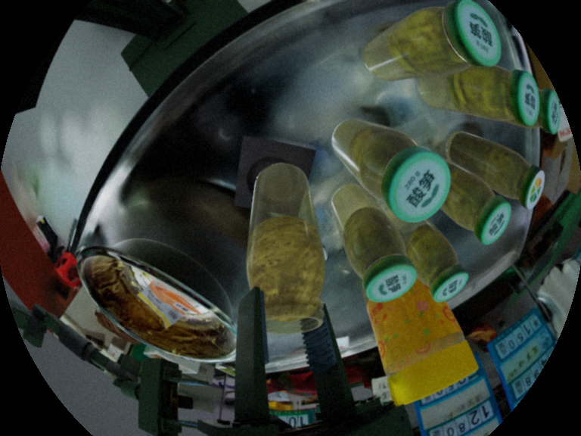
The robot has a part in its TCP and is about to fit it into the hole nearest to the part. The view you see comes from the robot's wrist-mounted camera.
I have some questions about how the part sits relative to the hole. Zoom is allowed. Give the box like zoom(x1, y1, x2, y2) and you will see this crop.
zoom(130, 70, 390, 330)
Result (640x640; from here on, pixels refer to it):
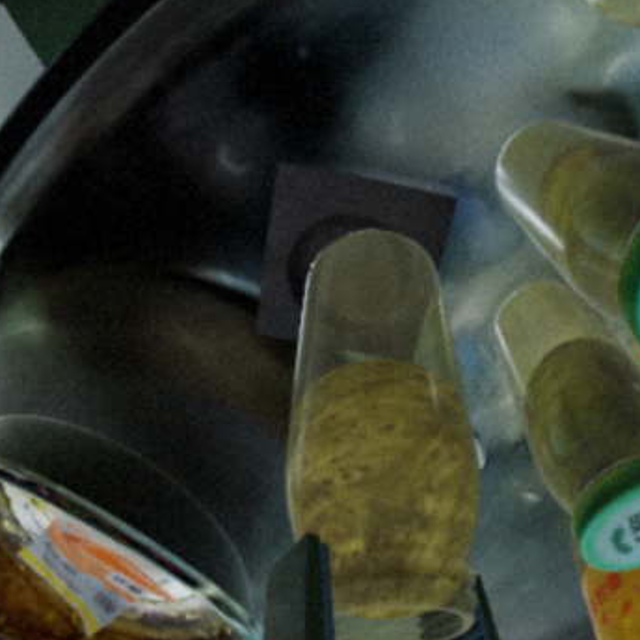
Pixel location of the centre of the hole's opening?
(348, 273)
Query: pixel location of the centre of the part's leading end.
(372, 281)
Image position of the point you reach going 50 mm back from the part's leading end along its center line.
(376, 351)
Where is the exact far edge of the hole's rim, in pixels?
(341, 329)
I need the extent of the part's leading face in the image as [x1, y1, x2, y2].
[312, 228, 433, 328]
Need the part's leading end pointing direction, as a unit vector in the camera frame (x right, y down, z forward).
[-0.06, -0.68, 0.73]
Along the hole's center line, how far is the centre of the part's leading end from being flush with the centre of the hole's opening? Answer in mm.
Can't tell exactly from this far: about 0 to 20 mm. A closer look would settle it.
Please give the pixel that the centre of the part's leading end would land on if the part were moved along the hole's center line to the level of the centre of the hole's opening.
(373, 272)
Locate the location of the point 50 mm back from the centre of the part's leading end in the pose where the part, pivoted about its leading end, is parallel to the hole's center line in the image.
(369, 329)
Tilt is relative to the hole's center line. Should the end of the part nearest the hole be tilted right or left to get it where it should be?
right
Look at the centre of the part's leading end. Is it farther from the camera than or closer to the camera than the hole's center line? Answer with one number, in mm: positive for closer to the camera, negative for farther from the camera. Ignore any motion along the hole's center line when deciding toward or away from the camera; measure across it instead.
2.5
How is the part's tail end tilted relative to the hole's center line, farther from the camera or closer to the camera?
Farther
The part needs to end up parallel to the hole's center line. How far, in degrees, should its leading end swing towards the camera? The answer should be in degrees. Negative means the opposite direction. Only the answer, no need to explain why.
-12
